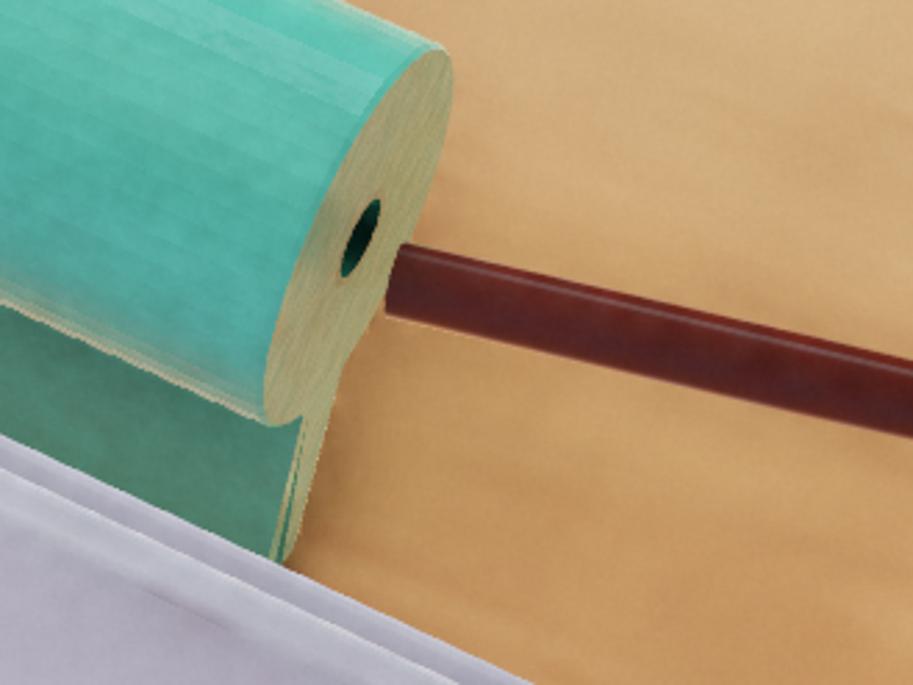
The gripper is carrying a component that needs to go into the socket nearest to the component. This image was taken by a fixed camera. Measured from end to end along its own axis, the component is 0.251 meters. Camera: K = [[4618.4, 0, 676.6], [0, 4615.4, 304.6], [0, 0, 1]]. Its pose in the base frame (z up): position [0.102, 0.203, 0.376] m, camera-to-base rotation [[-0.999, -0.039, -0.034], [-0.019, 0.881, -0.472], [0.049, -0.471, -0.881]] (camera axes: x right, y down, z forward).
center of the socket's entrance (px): (360, 238)
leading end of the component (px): (395, 279)
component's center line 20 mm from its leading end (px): (625, 333)
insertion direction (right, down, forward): [-0.90, -0.40, 0.17]
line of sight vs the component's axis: 79.4 deg
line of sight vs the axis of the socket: 76.6 deg
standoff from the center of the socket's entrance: 5 mm
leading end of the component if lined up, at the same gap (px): (411, 261)
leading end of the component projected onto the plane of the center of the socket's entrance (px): (343, 256)

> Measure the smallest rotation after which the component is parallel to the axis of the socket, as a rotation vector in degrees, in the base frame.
[-1, -3, -11]

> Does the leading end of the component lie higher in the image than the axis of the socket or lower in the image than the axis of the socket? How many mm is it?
2 mm lower

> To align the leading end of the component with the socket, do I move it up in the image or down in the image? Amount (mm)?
2 mm up

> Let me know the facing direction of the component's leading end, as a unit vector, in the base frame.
[0.97, -0.24, -0.05]

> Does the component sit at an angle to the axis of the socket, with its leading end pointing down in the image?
yes

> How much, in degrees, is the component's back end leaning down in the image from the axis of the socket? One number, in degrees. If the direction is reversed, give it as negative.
-11.0

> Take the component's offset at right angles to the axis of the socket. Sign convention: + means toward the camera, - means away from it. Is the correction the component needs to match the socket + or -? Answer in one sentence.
The correction is -.

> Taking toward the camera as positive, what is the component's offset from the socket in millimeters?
3 mm

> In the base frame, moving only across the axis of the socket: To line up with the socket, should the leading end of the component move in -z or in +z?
-z

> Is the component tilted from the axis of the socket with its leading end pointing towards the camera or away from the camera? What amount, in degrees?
2.0 deg towards
